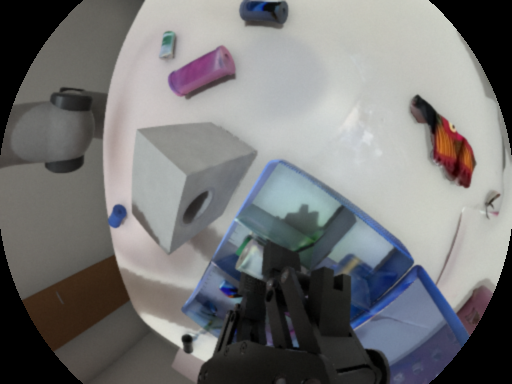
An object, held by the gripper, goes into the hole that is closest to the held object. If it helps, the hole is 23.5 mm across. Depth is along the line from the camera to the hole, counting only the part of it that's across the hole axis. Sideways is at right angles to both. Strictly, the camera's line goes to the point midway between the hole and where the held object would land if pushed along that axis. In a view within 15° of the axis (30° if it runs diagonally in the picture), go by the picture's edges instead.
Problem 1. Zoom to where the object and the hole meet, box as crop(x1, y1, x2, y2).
crop(150, 150, 270, 270)
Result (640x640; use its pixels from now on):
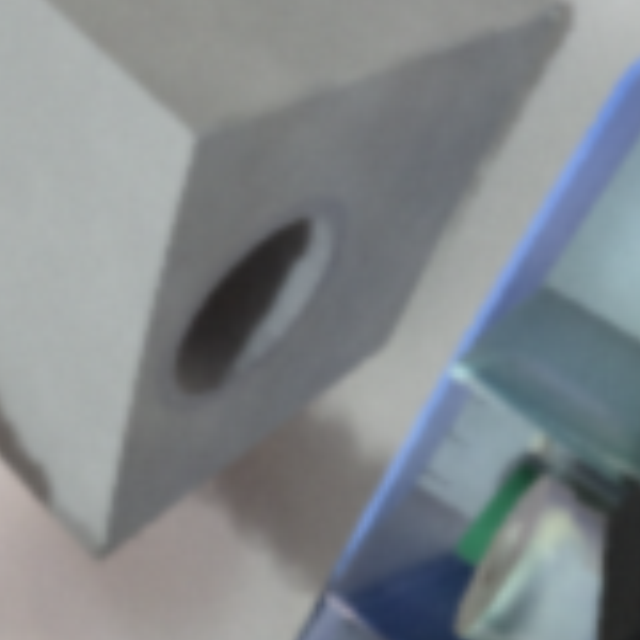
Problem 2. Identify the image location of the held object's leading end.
(501, 554)
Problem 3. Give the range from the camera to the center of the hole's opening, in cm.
10.0 cm
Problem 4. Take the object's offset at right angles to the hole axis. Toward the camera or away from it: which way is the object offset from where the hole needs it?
Away
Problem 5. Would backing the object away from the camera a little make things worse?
Yes
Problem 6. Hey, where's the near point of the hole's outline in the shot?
(224, 276)
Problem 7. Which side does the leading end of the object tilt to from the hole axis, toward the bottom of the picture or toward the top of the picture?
down
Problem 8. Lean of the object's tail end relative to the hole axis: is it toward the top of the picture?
yes
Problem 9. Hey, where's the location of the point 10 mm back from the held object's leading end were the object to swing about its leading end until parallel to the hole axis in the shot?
(578, 614)
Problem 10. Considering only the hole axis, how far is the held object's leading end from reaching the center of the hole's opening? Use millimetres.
35.2 mm
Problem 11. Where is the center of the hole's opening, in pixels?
(256, 308)
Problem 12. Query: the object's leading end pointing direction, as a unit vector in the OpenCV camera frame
[-0.85, -0.52, -0.06]
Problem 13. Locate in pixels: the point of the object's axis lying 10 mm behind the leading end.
(584, 599)
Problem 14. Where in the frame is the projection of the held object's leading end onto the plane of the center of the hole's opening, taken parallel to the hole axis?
(249, 341)
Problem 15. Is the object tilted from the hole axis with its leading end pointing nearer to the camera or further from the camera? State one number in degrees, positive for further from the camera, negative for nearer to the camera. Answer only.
-10.6
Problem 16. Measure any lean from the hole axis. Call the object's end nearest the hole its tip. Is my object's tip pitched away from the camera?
No.
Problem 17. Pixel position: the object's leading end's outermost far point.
(488, 546)
